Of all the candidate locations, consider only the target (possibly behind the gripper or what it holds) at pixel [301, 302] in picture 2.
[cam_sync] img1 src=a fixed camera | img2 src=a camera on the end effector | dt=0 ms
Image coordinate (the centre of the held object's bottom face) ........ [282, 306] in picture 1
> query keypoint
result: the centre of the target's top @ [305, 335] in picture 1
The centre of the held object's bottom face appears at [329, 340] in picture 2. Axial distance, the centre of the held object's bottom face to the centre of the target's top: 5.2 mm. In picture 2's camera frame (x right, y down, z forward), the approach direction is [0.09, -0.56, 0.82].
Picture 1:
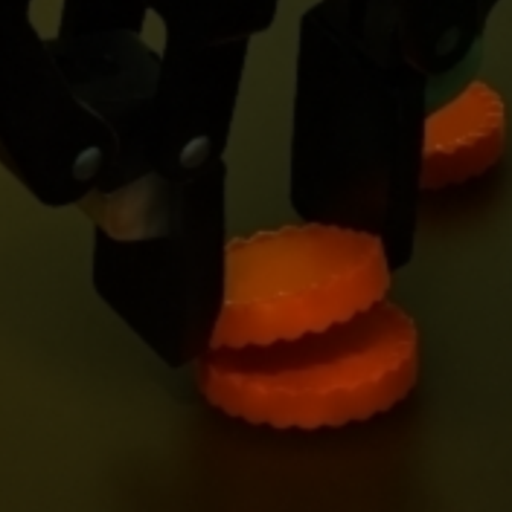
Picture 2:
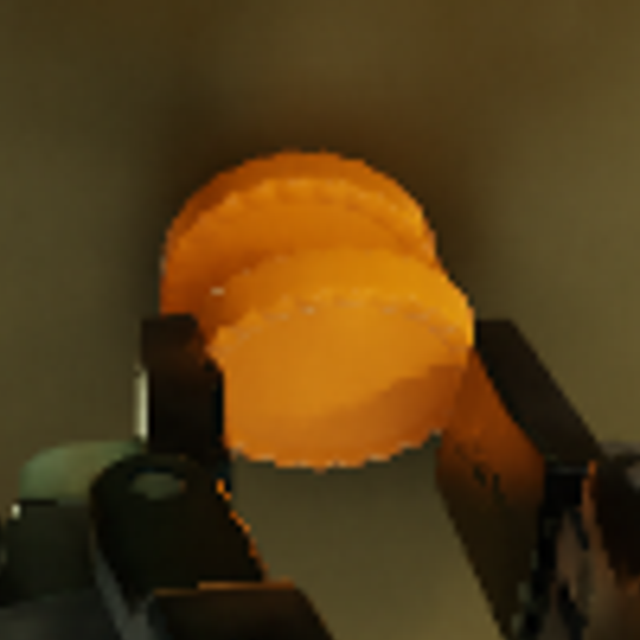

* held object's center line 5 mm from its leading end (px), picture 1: [274, 274]
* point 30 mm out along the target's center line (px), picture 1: [299, 150]
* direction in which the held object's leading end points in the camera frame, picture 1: [0.24, 0.93, 0.27]
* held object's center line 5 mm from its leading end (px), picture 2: [333, 375]
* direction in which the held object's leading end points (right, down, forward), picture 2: [0.02, -0.75, 0.66]
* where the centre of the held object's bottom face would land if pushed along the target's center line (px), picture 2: [326, 312]
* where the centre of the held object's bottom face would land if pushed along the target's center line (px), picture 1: [283, 338]
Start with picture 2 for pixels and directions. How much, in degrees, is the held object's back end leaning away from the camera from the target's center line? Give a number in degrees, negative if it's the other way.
14.6
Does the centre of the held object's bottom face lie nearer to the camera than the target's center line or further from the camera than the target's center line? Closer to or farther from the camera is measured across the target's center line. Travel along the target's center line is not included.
further
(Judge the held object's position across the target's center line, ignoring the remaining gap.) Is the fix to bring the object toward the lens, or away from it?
Toward the lens, 2 mm.
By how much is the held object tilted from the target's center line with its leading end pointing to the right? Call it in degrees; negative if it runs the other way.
-1.4
